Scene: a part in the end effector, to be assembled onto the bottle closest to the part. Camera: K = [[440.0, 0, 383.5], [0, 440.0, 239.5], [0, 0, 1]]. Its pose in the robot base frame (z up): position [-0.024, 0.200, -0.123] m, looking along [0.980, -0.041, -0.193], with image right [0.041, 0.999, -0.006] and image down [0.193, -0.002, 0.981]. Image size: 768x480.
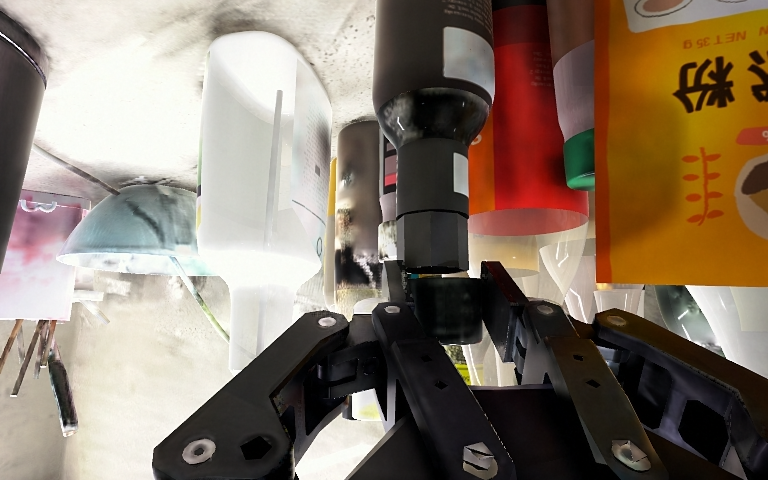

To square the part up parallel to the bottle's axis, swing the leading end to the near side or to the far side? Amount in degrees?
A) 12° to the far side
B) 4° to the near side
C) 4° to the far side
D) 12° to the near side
C
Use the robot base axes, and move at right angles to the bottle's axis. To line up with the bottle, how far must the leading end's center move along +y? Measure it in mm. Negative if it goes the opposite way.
-2
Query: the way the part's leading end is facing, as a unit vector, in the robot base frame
[-0.07, -0.02, -1.00]
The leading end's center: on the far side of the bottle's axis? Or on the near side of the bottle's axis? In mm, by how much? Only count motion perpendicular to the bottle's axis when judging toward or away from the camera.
Unclear from this view: probably between 2 mm to the near side and 12 mm to the far side. A closer look or another angle would help.
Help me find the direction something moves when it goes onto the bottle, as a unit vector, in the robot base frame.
[0.00, 0.00, -1.00]
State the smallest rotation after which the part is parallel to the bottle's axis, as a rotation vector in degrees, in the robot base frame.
[1, -4, 0]
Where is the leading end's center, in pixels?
(438, 279)
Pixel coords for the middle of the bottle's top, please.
(432, 270)
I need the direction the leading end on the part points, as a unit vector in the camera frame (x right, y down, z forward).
[-0.01, -0.99, 0.13]
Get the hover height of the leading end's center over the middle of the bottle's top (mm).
3
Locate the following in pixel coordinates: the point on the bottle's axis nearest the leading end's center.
(432, 279)
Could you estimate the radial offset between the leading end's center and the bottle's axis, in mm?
2
